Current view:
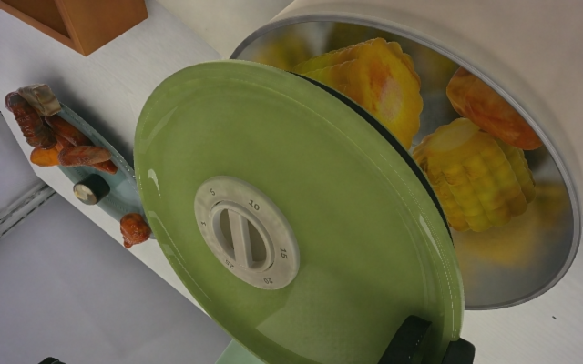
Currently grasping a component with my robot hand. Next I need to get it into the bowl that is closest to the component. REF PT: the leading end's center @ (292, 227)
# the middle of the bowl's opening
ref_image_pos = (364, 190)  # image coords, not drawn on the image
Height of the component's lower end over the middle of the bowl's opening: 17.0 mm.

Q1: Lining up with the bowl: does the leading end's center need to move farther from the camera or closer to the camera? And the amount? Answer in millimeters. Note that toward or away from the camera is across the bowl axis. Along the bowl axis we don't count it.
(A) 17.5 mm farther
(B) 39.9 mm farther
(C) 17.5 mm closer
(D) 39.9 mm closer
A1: C
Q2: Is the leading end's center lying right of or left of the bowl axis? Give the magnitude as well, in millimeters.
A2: Left, 11.4 mm
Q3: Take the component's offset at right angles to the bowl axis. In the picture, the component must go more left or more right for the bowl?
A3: More right
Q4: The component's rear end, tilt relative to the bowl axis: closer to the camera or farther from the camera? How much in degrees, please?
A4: Closer, 13°
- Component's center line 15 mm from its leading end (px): (264, 253)
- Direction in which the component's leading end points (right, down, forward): [0.57, -0.46, 0.68]
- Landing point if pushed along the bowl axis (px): (319, 192)
